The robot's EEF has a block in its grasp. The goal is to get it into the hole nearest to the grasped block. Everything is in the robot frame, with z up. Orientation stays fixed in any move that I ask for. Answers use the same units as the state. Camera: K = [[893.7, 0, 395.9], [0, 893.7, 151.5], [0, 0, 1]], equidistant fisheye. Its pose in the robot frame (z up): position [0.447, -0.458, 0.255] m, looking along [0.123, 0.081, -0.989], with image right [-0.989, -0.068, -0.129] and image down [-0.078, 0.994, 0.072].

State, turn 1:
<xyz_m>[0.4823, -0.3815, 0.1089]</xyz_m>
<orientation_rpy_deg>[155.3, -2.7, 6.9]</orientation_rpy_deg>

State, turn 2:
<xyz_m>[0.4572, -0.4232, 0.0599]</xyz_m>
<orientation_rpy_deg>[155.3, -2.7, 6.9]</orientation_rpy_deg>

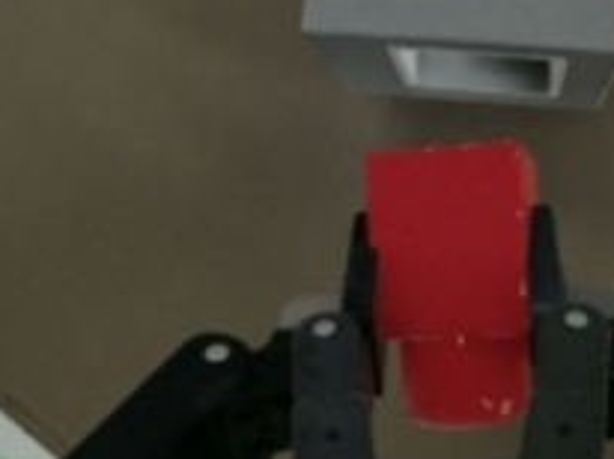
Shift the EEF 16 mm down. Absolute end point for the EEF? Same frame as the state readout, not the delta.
[0.4572, -0.4232, 0.0439]
